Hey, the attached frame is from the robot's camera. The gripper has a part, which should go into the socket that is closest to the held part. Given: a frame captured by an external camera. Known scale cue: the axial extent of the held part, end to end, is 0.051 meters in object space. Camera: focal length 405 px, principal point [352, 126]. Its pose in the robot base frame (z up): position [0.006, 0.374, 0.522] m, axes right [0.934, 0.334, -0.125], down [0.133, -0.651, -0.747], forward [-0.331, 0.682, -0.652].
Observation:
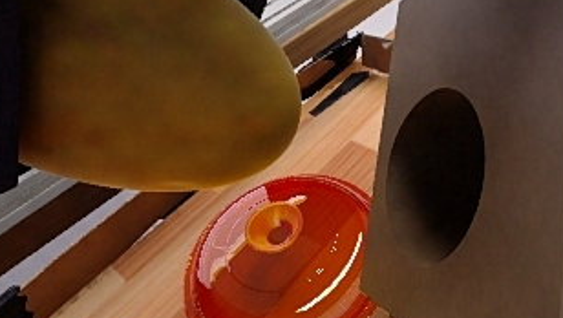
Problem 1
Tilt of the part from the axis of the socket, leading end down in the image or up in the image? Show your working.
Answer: Leading end at [293, 131]
30 mm back along its center line: [96, 56]
If it were straight, that would be at [89, 93]
The difference has a component of 36.4 px up in the image
At about 7.1 px/mm, that's 36.4 / 7.1 = 5.1 mm
Its back end leans asin(5.1 / 30) = 10° that way, so its leading end points down in the image
=> down
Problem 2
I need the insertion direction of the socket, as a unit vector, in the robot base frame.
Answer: [0.77, 0.42, -0.47]
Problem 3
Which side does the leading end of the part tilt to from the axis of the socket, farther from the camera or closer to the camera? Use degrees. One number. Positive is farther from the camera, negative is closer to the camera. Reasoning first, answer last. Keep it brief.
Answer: If it were straight, the part would be seen about 78° from end-on
It's seen about 74° from end-on
Its back end leans 78 - 74 = 4° closer to the camera, so its leading end points farther from the camera
=> 4
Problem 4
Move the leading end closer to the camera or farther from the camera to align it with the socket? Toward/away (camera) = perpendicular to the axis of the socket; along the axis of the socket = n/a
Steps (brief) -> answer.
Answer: Leading end at [293, 131], socket at [425, 172]
Gap along the axis ≈ 28.4 mm
Pushed straight in, it lands at [437, 157]
Its miss has a component of 9.1 px closer to the camera
Scale that way ≈ 2.75 px/mm
Offset = 9.1 / 2.75 = 3.3 mm
=> farther
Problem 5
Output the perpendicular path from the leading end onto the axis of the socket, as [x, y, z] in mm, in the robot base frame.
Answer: [-2.1, -0.7, -4.1]
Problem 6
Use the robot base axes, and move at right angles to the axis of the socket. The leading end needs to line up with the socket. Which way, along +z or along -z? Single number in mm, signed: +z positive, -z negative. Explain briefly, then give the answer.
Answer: Move down in the image ≈ 3.4 mm, along [-0.01, -0.74, -0.67]
Move farther from the camera ≈ 3.3 mm, along [-0.63, 0.52, -0.57]
z: 3.4 × -0.67 + 3.3 × -0.57 = -4.2 mm
=> -4.2
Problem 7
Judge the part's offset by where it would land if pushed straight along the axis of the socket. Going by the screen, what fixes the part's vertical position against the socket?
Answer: Bring it lower
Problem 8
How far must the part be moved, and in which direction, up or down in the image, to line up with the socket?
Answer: 3.4 mm down
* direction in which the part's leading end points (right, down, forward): [0.85, 0.35, 0.40]
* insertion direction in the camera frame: [0.92, 0.18, 0.34]
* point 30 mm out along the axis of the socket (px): [277, 148]
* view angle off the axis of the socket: 59°
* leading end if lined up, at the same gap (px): [286, 149]
